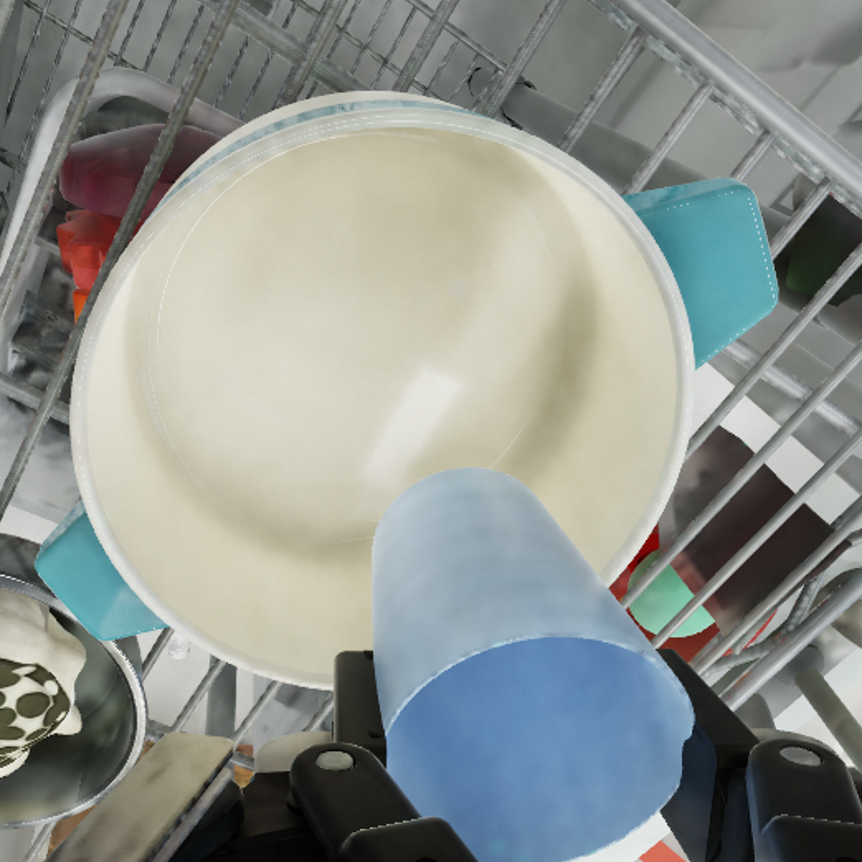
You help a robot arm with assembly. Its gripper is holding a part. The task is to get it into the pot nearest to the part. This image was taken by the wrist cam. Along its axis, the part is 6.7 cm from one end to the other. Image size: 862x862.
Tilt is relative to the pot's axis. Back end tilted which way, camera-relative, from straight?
Toward the camera.

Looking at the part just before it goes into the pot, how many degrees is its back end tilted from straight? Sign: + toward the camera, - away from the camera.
+2°

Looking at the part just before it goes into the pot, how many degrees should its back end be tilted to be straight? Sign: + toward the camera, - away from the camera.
-2°

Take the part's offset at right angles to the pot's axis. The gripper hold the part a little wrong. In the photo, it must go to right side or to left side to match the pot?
Left side

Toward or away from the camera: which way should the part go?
Toward the camera

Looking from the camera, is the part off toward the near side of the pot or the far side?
Far side
